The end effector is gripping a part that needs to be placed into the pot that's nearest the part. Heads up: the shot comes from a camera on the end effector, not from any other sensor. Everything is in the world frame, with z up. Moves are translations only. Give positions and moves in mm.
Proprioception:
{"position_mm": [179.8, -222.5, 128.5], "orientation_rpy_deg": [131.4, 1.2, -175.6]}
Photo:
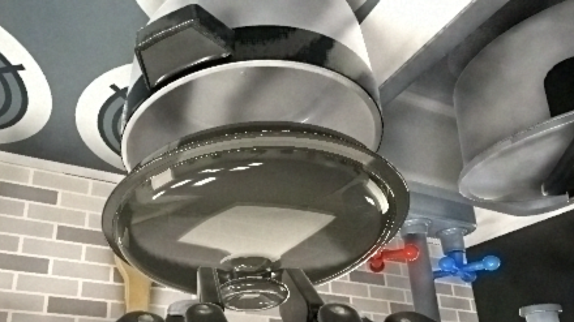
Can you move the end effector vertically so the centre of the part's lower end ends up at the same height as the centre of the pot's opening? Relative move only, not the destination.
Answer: [0.0, 0.0, -38.3]
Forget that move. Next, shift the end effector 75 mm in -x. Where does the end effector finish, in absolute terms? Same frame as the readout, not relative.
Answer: [104.8, -222.5, 128.5]
